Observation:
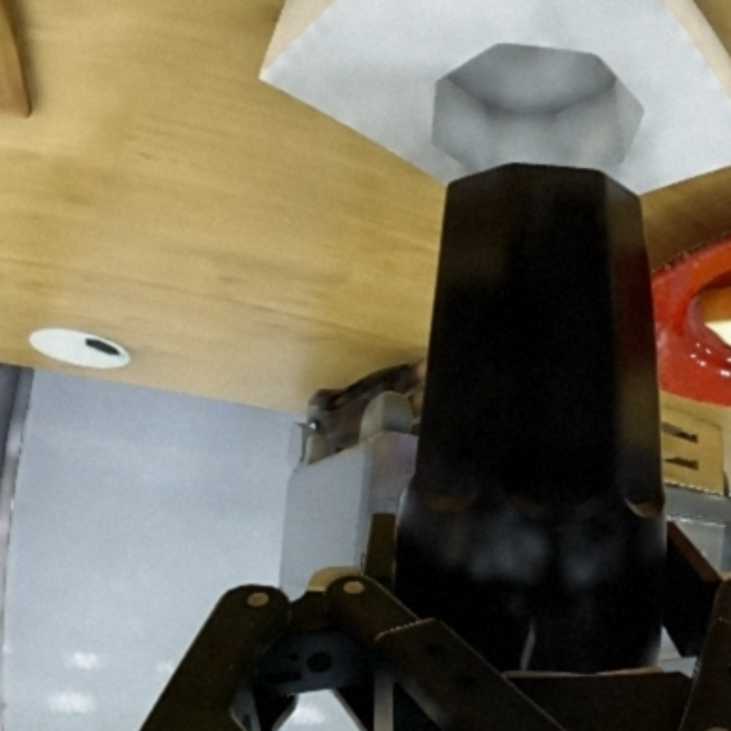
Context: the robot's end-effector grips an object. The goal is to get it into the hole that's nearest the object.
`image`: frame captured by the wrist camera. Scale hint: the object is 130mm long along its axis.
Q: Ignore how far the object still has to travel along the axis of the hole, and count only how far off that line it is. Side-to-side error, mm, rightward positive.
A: 1.1 mm
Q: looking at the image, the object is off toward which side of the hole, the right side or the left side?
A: the right side
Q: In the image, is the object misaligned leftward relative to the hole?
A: No
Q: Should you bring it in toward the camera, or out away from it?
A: In toward the camera
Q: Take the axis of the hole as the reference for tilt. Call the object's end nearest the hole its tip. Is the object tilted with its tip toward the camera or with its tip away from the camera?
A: It's tilted 16° with its tip toward the camera.
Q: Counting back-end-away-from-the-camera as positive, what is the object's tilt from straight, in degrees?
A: 16 degrees
